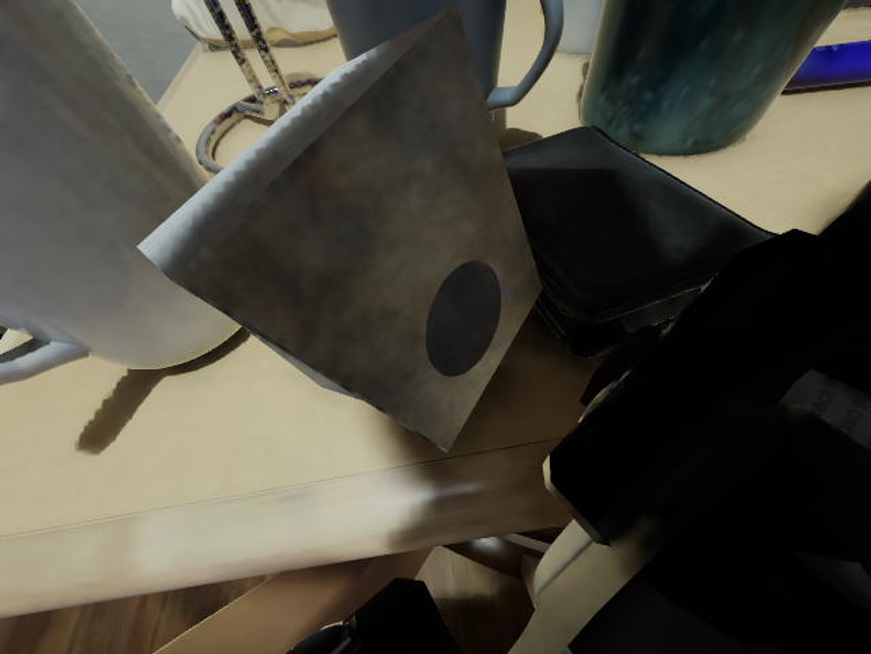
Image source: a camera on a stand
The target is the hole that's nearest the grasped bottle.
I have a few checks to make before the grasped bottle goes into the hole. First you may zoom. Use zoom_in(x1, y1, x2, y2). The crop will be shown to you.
zoom_in(380, 180, 760, 560)
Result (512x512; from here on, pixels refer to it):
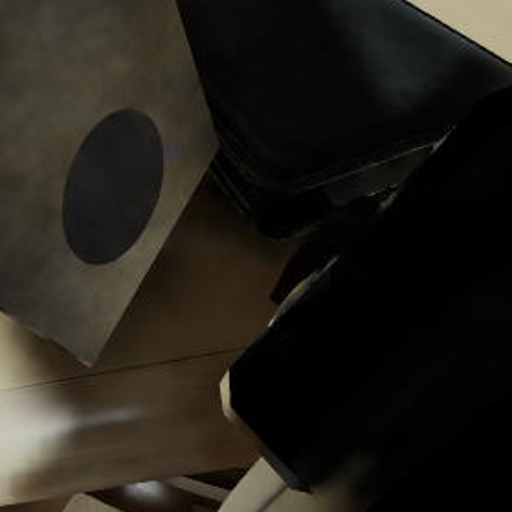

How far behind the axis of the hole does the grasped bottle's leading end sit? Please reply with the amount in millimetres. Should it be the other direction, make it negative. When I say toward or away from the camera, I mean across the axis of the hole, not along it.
0.5

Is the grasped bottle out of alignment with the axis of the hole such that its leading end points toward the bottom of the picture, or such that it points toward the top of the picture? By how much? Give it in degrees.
up, 17°

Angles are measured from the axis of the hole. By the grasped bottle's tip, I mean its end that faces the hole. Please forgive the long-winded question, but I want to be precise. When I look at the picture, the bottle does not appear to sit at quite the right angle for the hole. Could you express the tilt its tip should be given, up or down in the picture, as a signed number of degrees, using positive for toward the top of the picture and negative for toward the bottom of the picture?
-17°

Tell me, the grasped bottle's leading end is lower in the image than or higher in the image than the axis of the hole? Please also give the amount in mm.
lower, 0.1 mm

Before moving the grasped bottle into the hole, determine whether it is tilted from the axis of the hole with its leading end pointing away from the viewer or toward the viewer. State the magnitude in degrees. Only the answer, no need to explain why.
away, 4°

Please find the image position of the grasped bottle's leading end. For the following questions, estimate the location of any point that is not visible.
(317, 253)

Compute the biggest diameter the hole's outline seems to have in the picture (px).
161 px

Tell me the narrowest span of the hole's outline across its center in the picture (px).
93 px

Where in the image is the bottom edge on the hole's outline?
(94, 265)

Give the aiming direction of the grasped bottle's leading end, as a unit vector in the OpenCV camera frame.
[-0.56, -0.52, 0.65]

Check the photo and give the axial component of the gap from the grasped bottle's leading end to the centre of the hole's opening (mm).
32.7 mm

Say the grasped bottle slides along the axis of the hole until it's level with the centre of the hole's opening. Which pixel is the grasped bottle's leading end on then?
(120, 190)

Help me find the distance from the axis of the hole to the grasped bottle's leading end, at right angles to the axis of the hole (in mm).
0.5 mm
